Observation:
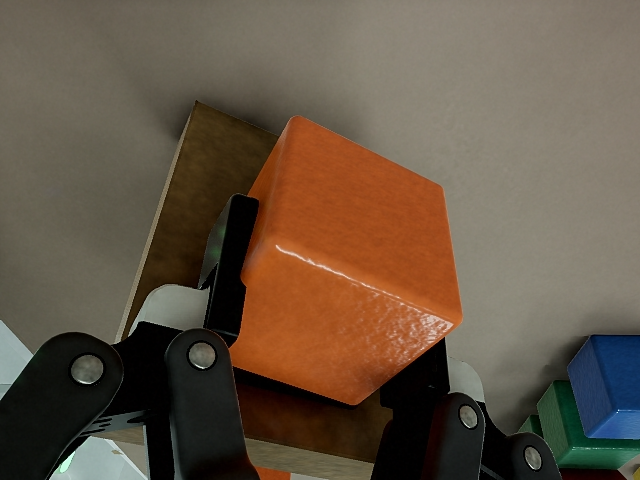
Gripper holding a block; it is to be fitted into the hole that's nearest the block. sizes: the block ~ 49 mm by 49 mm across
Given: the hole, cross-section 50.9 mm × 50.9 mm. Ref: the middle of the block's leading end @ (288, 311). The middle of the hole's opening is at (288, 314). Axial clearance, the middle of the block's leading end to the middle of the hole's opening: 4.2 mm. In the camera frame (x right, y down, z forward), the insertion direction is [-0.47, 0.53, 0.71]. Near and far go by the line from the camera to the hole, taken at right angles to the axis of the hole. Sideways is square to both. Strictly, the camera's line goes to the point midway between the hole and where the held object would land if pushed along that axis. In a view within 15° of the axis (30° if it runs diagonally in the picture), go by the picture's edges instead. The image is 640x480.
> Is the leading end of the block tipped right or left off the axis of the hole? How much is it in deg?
3° right
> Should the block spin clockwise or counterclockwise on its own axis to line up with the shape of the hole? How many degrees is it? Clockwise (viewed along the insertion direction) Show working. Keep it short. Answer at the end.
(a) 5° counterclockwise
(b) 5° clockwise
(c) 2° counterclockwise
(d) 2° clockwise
Across its leading end, its midline runs from (212, 283) to (357, 337)
Matched to the hole, that would run from (211, 289) to (357, 332)
So it's rolled about 5° clockwise
So: a
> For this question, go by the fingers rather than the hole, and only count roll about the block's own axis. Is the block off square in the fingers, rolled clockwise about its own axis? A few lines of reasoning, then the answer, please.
Across its leading end, its midline runs from (212, 283) to (357, 337)
Square in the fingers, that would run from (211, 290) to (357, 330)
So it's rolled about 6° clockwise
So: Yes
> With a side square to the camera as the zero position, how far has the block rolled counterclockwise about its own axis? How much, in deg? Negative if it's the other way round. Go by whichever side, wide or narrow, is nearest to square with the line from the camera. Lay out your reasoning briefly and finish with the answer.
Across its leading end, its midline runs from (212, 283) to (357, 337)
Square to the camera, that would run from (227, 260) to (350, 363)
So it's rolled about 25° counterclockwise
So: 25
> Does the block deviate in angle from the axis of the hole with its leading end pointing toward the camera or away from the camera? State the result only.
Toward
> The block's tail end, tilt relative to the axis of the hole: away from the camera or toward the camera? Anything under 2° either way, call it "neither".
Away
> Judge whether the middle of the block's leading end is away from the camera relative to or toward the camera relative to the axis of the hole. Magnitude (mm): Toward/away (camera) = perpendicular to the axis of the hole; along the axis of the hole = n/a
2.6 mm toward
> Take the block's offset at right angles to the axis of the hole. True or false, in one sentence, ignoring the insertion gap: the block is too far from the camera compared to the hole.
False, it is not too far from the camera.
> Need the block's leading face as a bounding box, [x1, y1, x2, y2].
[191, 226, 359, 409]
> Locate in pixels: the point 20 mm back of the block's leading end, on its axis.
(318, 274)
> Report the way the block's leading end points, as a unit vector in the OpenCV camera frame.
[-0.46, 0.61, 0.65]
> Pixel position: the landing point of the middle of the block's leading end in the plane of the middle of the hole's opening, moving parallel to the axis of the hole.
(282, 317)
